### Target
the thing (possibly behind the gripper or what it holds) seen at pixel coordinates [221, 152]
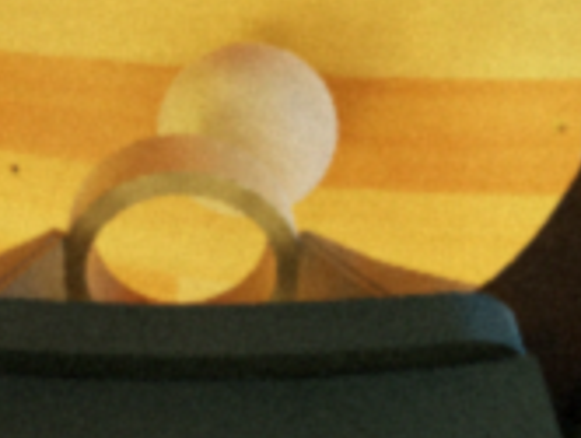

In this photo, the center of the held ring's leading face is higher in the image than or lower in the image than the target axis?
lower
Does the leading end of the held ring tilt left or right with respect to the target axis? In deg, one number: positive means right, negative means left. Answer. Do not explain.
-19
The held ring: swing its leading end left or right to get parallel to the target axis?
right
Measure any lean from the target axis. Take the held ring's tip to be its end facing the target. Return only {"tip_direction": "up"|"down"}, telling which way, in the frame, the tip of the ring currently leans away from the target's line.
{"tip_direction": "up"}
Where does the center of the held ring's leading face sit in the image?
[180, 232]
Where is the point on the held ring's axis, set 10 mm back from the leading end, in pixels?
[181, 260]
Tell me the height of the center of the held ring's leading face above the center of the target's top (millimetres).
26.0
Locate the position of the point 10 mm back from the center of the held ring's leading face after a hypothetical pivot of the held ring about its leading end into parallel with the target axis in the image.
[161, 250]
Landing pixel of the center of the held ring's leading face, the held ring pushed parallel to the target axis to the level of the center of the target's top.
[221, 191]
